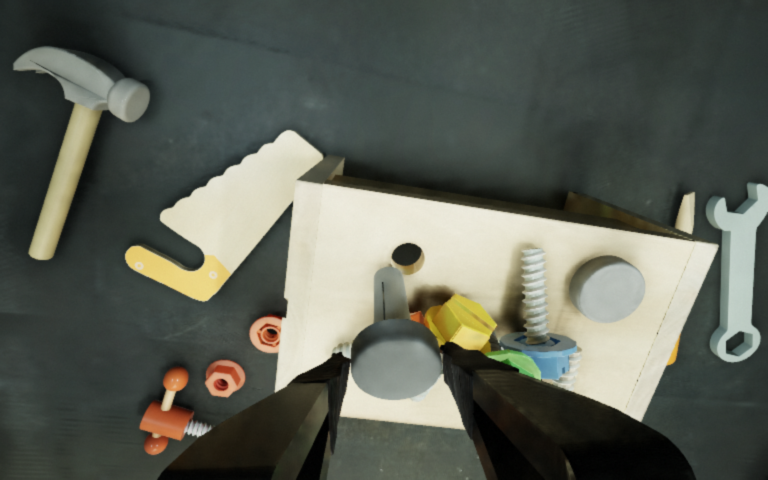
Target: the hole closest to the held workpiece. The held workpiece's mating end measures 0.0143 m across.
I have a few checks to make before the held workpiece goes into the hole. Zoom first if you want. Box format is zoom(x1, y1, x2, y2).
zoom(310, 190, 470, 350)
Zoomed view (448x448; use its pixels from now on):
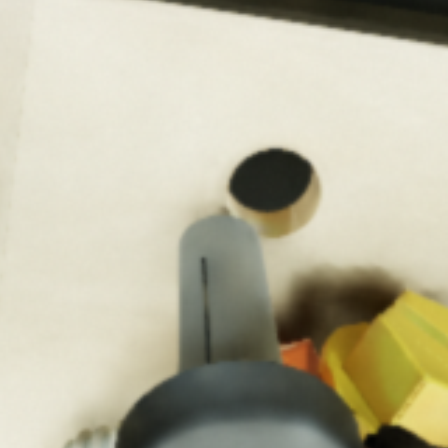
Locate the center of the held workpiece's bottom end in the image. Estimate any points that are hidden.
(219, 247)
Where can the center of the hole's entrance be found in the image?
(274, 193)
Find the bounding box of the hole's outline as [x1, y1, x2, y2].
[226, 148, 321, 237]
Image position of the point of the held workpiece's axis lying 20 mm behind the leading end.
(226, 326)
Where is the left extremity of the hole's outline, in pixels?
(227, 202)
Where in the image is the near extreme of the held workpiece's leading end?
(212, 214)
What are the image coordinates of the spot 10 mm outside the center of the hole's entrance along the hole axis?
(280, 215)
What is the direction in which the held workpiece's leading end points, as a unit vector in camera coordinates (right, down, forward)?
[-0.04, -0.52, 0.86]
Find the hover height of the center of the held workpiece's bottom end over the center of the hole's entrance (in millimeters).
4.8
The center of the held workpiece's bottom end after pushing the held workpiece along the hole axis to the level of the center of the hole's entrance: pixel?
(218, 236)
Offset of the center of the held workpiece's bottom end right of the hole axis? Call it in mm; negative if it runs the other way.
-10.8
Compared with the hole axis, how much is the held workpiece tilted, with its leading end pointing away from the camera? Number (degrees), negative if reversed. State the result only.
-13
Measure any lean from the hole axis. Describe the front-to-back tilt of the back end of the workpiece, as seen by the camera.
Leaning away from the camera
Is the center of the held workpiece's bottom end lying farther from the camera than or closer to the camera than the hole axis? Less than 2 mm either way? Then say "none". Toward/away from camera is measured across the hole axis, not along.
farther
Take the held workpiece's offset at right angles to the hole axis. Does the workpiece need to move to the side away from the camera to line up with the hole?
No
